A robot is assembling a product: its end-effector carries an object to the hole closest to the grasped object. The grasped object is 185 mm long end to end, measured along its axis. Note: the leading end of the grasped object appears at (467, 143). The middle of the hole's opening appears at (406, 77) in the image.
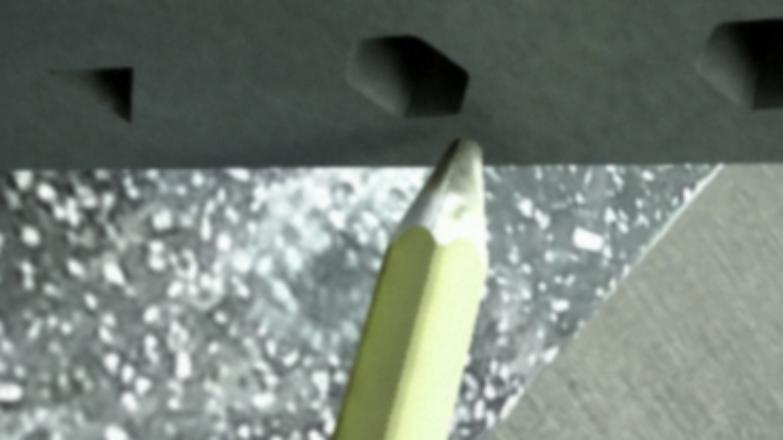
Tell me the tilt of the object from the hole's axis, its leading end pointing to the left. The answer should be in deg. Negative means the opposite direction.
0.6

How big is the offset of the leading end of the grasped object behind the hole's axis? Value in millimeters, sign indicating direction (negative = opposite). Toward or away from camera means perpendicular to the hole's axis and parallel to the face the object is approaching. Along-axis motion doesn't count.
2.6

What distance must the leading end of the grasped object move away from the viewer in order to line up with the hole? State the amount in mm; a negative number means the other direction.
-2.6

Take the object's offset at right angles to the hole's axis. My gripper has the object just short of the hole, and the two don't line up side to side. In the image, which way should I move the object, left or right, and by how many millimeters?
Left, 5.8 mm

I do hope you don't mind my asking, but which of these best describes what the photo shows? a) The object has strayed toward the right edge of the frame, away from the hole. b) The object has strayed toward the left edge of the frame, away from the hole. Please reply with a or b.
a
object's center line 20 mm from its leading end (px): (405, 373)
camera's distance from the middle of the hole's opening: 11.7 cm
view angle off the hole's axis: 53.2°
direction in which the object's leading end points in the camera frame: [0.22, -0.83, 0.52]
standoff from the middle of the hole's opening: 2.4 mm
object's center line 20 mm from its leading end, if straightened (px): (403, 370)
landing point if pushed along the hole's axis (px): (473, 119)
